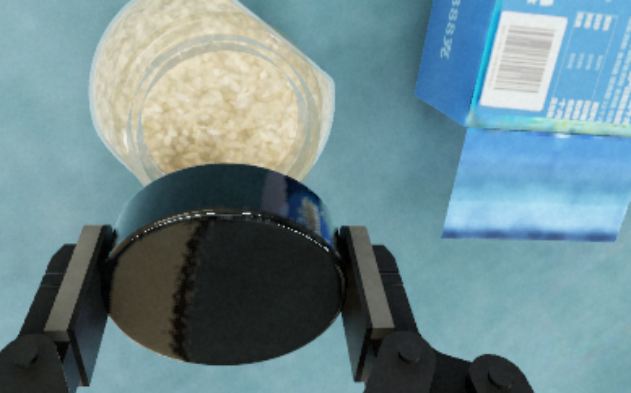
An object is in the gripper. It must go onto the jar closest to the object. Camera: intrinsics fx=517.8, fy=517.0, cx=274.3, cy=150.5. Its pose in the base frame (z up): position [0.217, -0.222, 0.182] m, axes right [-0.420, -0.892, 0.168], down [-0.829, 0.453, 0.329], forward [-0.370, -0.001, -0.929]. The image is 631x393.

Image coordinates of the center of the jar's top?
(226, 138)
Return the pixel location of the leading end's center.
(228, 248)
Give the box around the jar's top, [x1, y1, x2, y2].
[128, 41, 320, 223]
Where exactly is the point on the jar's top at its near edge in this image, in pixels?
(207, 41)
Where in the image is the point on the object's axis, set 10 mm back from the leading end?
(227, 275)
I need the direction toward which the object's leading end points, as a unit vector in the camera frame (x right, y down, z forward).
[-0.04, -0.60, 0.80]
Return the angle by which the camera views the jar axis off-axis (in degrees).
18
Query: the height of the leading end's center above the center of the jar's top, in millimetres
20.0
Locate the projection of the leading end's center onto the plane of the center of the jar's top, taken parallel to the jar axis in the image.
(223, 218)
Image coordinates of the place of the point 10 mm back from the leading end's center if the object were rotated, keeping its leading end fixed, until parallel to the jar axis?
(231, 266)
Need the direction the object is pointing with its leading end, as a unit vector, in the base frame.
[0.22, -0.23, -0.95]
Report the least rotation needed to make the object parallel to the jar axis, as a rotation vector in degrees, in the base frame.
[14, 13, 0]
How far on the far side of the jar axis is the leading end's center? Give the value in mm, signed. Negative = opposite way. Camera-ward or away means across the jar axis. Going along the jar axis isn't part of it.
+27.5
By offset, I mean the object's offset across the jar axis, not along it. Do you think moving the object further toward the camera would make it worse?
No
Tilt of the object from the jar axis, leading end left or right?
right
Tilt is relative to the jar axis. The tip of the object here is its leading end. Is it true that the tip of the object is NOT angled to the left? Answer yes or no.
yes
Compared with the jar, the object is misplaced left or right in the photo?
Left
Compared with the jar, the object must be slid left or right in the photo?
Right
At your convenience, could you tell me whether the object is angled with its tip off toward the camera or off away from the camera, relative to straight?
Toward
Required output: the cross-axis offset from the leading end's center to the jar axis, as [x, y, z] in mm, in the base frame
[24.6, -13.8, 0.0]
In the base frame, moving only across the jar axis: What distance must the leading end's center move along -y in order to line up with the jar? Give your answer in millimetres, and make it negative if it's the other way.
+13.8
